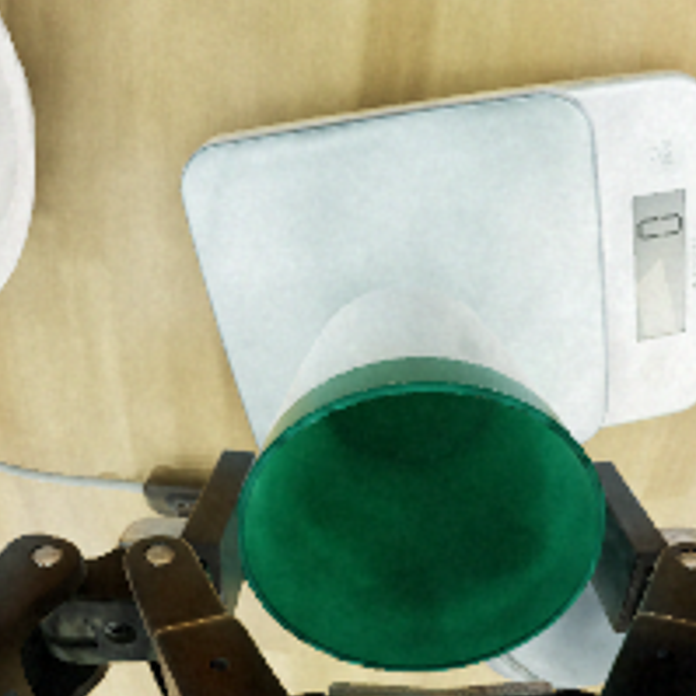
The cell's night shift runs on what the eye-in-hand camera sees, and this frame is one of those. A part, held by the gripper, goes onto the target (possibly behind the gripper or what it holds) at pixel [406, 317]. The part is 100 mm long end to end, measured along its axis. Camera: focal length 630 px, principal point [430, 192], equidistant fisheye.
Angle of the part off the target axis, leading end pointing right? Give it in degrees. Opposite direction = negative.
-3
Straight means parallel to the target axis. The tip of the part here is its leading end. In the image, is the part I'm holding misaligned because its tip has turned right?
No
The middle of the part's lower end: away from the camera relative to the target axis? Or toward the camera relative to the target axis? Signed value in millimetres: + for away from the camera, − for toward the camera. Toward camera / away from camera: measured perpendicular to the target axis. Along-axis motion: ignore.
9
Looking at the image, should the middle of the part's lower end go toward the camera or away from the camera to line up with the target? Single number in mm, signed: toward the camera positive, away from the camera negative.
9
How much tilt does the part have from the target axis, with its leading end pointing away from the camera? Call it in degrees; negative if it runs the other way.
11
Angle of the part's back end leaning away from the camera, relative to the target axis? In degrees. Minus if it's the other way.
-11
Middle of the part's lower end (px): [405, 375]
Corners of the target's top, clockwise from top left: [168, 151], [589, 86], [608, 442], [269, 482]
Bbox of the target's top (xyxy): [168, 86, 608, 482]
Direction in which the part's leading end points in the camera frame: [-0.07, -0.08, 0.99]
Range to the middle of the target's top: 23.5 cm
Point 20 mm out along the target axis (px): [404, 343]
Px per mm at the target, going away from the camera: 2.4
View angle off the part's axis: 21°
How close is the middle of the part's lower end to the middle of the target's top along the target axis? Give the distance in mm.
Hard to tell at this size: roughly 11 to 35 mm. A closer look would help.
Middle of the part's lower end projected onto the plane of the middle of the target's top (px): [407, 338]
